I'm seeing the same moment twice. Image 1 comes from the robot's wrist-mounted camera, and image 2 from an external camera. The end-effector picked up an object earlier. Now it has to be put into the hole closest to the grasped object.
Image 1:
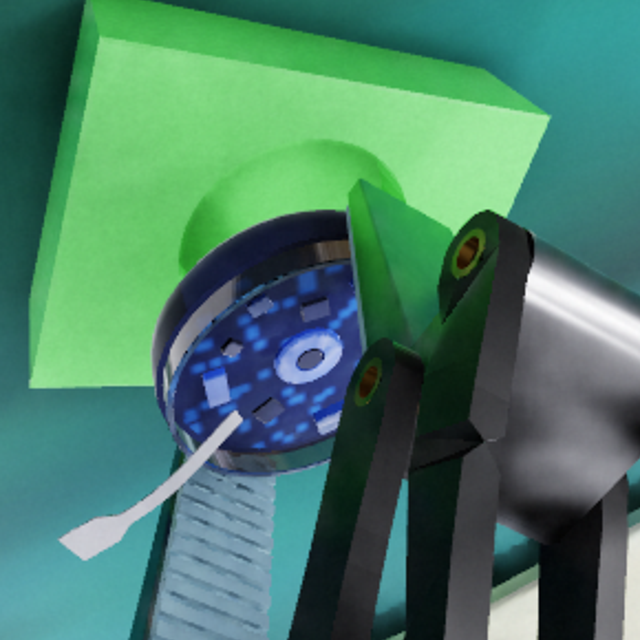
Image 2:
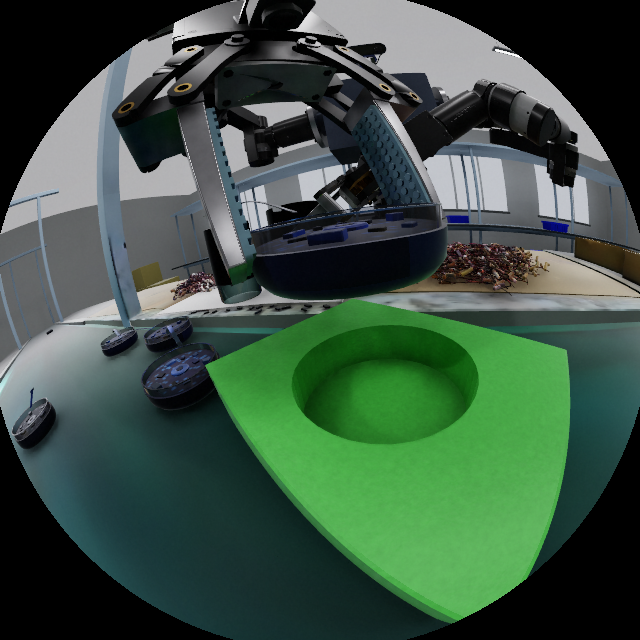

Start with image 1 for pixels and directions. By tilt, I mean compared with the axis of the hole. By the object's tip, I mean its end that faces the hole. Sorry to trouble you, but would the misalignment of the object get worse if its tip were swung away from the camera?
No

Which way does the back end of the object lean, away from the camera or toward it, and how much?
Away from the camera, 5 degrees.

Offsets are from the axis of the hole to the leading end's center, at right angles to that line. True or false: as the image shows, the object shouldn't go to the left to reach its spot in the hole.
True

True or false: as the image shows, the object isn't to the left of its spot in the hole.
False

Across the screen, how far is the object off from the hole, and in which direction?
9.7 mm to the left

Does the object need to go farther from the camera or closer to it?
Farther from the camera, by 11.6 mm.

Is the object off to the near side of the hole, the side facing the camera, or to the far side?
near
